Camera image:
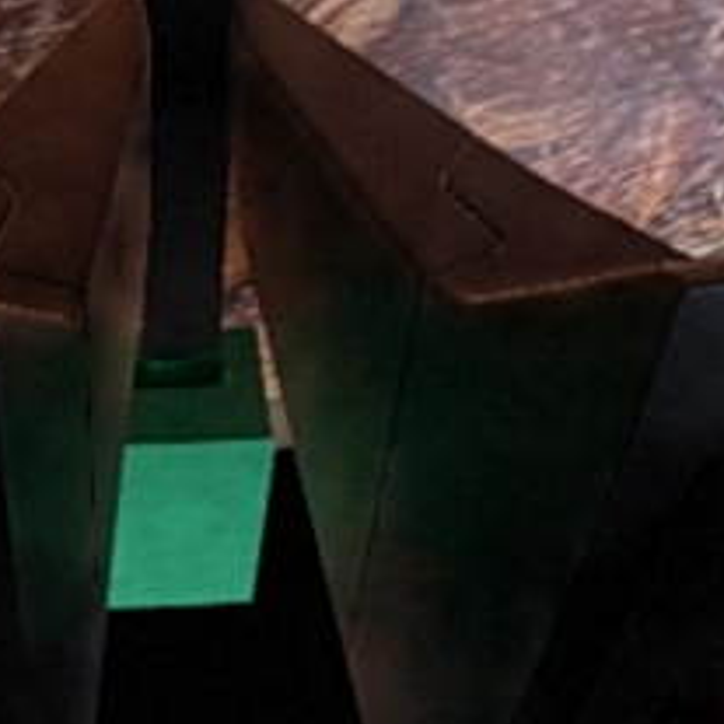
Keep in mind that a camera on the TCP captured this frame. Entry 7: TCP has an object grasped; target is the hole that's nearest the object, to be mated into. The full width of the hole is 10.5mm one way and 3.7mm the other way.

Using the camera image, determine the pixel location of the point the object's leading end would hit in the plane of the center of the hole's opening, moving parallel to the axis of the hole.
x=181, y=355
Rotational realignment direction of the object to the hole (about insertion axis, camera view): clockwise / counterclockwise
clockwise
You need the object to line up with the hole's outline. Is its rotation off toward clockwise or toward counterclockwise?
It's off toward counterclockwise.
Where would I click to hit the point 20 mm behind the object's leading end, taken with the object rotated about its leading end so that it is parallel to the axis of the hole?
x=186, y=228
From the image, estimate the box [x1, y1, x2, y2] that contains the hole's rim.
[129, 358, 230, 389]
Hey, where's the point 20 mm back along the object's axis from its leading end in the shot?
x=186, y=208
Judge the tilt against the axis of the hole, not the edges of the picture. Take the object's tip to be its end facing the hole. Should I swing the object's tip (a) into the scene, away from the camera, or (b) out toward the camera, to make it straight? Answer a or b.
a
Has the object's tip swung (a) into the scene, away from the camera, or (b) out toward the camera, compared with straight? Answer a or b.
b
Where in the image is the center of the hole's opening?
x=179, y=374
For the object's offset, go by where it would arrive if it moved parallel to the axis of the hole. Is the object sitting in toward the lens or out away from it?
out
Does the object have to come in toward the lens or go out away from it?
in
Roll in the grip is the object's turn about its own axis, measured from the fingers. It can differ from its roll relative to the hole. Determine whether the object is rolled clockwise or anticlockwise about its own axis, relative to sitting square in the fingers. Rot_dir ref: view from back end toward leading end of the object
Anticlockwise
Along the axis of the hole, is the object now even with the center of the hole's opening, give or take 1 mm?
Yes
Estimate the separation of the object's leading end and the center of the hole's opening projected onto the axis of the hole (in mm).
1 mm
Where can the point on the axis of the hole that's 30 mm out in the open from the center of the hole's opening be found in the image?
x=186, y=177
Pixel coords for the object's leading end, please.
x=181, y=352
